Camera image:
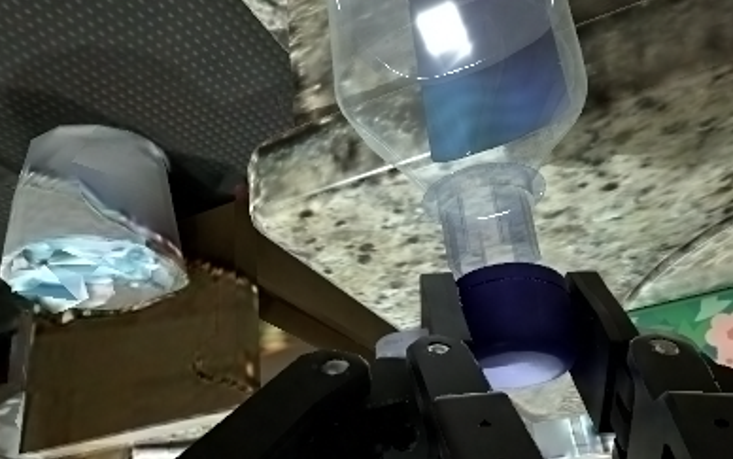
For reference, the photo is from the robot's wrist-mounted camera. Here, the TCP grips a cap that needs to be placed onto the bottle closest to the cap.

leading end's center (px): (507, 292)
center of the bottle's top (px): (495, 263)
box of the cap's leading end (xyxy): [447, 261, 568, 319]
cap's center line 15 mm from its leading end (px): (512, 348)
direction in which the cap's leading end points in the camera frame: [-0.01, -0.88, 0.48]
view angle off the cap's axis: 62 deg
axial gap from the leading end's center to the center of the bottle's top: 9.4 mm
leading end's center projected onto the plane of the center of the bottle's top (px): (500, 258)
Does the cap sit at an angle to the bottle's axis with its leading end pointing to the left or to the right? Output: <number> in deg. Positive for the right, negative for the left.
4
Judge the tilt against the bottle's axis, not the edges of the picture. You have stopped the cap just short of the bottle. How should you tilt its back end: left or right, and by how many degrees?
Right, 4°
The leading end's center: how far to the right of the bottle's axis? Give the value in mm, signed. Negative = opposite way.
1.6
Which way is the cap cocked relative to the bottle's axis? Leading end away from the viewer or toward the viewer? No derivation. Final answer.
away
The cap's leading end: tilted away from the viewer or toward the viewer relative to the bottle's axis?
away
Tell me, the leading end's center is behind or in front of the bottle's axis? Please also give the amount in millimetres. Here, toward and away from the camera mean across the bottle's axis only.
in front, 2.6 mm
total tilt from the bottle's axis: 8 deg
